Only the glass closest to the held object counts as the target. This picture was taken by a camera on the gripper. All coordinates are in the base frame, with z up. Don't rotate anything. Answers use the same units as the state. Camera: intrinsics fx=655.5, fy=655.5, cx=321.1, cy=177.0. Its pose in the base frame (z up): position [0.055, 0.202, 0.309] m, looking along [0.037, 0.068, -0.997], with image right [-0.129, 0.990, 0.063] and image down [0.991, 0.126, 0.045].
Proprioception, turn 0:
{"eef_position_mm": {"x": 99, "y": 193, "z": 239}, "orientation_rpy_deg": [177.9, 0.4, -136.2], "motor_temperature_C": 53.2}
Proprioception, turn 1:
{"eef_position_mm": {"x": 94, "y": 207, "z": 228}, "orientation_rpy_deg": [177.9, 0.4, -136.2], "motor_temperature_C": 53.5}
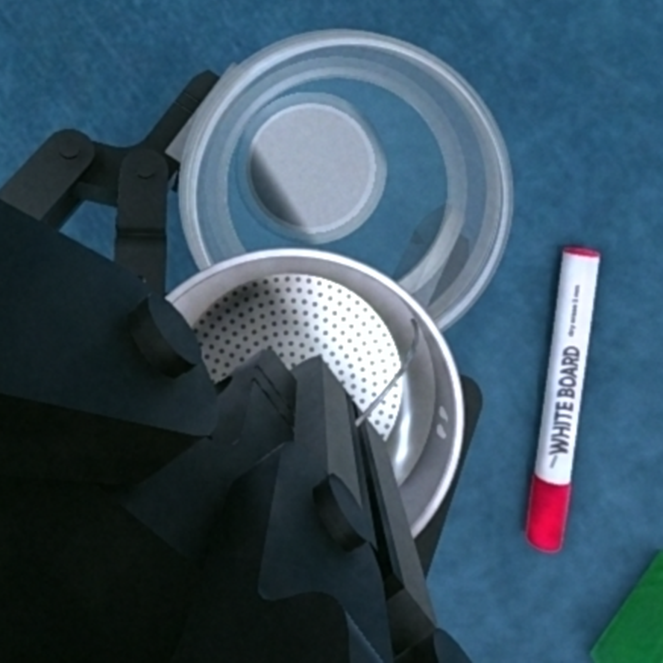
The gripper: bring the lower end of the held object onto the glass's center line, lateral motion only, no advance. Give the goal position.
{"x": 63, "y": 215, "z": 228}

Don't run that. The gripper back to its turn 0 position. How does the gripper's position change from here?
{"x": 5, "y": -14, "z": 11}
